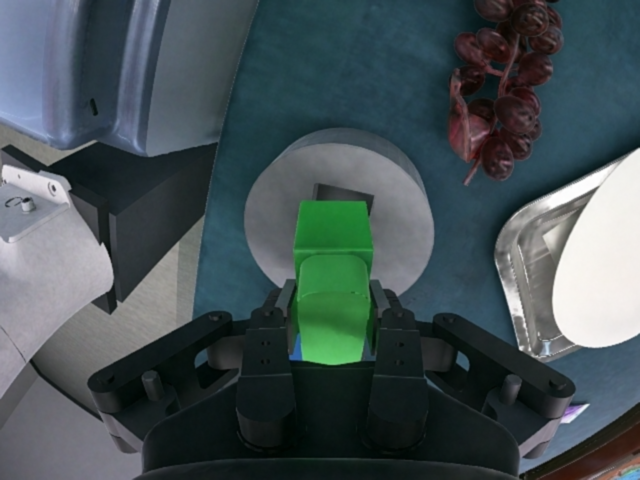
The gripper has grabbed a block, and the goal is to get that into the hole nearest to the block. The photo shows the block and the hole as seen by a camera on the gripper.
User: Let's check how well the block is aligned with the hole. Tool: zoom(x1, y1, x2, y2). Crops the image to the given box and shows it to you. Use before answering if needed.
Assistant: zoom(240, 140, 490, 390)
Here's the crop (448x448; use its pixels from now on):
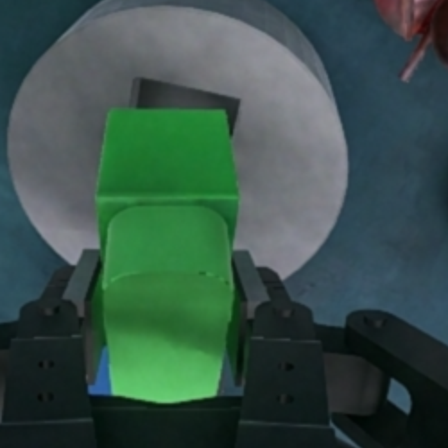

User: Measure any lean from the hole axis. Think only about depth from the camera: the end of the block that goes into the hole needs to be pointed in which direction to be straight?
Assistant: Away from the camera

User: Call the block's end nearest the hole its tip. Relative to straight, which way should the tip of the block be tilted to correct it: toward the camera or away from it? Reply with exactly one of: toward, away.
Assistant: away

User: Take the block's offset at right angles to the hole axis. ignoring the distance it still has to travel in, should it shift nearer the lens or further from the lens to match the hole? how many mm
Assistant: further from the lens, 2 mm

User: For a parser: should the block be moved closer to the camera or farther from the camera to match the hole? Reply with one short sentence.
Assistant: It should be moved farther from the camera.

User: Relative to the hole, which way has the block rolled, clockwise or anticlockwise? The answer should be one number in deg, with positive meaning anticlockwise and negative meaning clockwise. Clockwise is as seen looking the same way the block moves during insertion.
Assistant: 8

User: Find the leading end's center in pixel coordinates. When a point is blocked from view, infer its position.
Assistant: [165, 196]

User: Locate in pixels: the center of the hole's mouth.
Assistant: [171, 179]

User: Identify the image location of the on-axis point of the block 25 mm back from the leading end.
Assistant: [165, 257]

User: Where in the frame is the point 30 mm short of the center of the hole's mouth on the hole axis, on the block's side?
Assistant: [155, 235]

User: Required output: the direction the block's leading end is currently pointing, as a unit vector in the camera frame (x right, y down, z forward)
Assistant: [0.03, -0.64, 0.77]

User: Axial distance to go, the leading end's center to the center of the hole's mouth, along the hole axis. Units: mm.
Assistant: 13 mm

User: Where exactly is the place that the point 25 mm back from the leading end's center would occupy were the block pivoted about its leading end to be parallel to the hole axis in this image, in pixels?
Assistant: [151, 247]

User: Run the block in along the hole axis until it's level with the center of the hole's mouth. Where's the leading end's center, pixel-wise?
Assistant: [171, 175]

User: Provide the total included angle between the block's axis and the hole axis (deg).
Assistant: 11

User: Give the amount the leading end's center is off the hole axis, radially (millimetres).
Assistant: 2
